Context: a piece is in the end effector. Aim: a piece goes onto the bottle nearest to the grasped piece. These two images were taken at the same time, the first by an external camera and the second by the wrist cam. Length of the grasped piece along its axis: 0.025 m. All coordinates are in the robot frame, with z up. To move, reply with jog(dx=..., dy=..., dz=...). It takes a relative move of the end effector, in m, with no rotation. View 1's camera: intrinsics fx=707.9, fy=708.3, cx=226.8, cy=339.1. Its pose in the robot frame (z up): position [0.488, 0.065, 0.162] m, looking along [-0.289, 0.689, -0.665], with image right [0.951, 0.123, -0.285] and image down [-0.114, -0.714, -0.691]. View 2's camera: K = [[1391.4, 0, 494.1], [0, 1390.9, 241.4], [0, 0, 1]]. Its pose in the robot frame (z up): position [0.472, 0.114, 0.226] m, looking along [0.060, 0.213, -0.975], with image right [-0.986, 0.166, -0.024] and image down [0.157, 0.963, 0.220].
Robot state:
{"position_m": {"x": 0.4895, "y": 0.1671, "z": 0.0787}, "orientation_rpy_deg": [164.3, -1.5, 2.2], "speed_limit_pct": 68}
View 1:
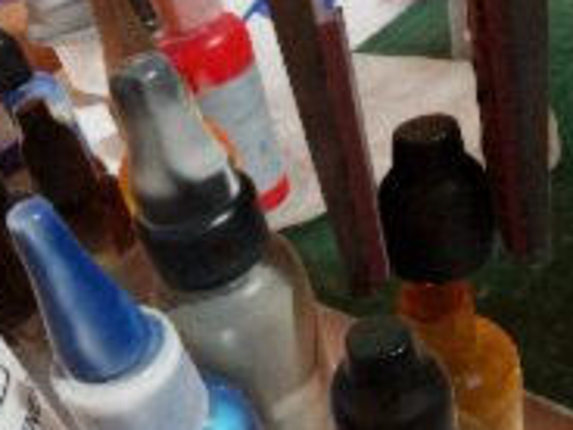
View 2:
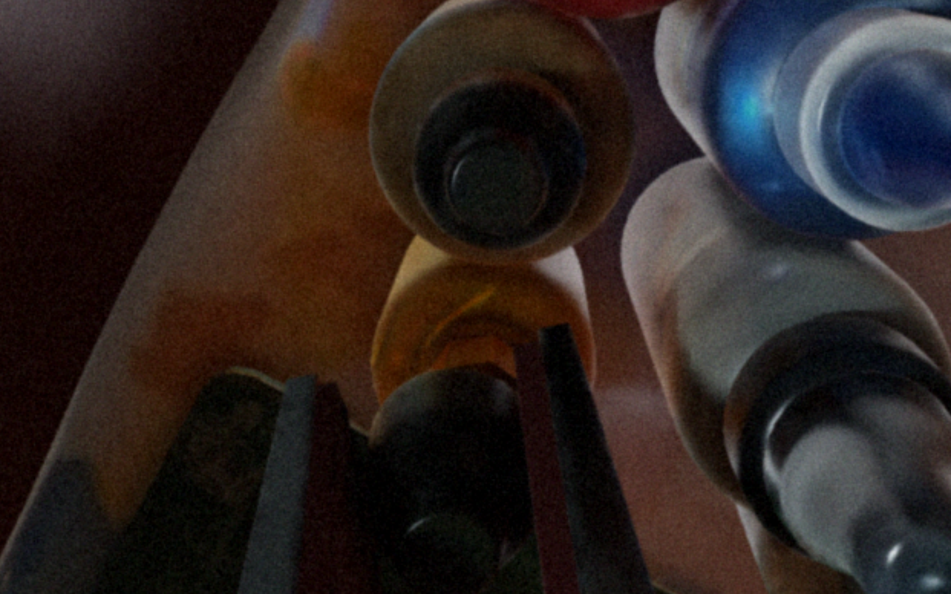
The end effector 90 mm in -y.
jog(dx=0.0000, dy=-0.0900, dz=0.0000)
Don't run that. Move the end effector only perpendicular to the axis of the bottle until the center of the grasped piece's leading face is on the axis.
jog(dx=-0.0020, dy=0.0014, dz=0.0000)
